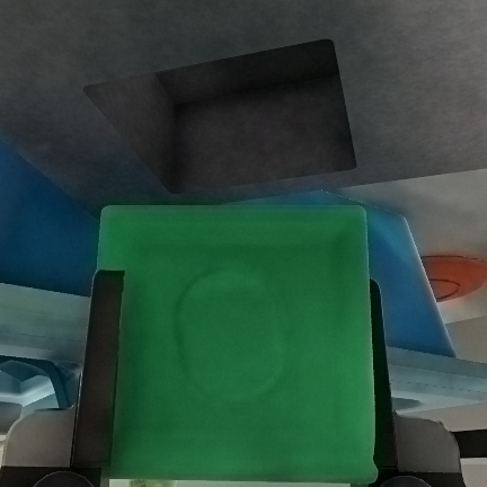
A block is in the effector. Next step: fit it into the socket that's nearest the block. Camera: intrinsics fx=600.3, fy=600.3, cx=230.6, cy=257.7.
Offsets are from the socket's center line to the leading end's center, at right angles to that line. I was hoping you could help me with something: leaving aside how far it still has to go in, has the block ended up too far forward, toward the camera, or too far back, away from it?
back
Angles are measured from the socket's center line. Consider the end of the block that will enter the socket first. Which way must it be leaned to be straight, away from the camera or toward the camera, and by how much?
Away from the camera, 4°
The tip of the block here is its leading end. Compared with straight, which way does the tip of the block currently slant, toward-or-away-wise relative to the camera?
Toward the camera
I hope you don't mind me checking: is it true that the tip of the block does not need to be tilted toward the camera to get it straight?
Yes
